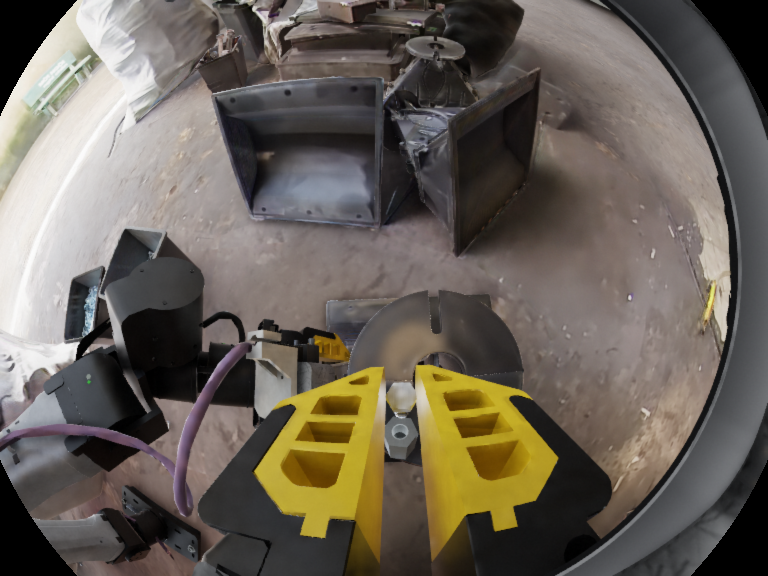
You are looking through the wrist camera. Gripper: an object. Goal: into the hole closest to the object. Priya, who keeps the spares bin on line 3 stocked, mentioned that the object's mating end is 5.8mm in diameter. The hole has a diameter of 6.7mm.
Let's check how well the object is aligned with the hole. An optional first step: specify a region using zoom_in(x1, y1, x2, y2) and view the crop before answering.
zoom_in(350, 380, 450, 480)
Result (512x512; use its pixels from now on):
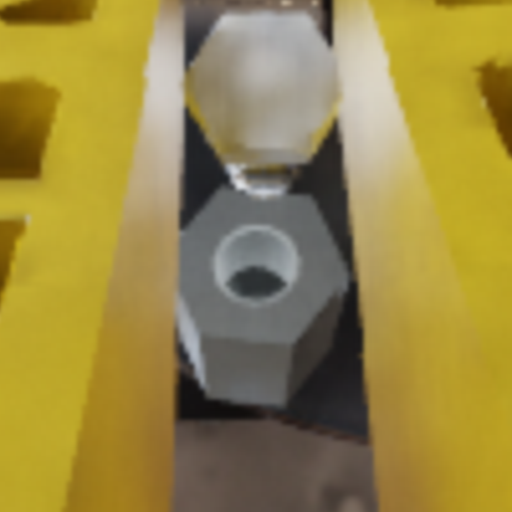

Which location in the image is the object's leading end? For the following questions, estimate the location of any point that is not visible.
[263, 166]

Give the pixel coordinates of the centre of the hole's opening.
[256, 264]

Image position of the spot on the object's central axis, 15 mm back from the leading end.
[265, 116]

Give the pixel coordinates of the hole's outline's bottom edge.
[257, 299]

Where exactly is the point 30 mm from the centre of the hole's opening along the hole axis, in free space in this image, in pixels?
[258, 169]

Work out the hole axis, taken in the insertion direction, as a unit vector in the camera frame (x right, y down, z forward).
[0.04, 0.67, 0.74]

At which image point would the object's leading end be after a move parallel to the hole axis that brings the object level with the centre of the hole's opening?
[261, 222]

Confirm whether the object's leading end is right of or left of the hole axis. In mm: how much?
1 mm right

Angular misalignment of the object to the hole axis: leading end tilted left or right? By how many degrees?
0.3 degrees right

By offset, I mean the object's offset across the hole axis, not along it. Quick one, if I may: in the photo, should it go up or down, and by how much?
Down, 4 mm

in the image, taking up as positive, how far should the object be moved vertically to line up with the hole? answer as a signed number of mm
-4 mm

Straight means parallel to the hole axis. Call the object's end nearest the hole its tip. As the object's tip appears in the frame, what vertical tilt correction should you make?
Tip tilted down

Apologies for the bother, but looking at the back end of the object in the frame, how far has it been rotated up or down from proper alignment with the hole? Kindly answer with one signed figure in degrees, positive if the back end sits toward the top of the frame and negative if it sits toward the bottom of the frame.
-3.3°
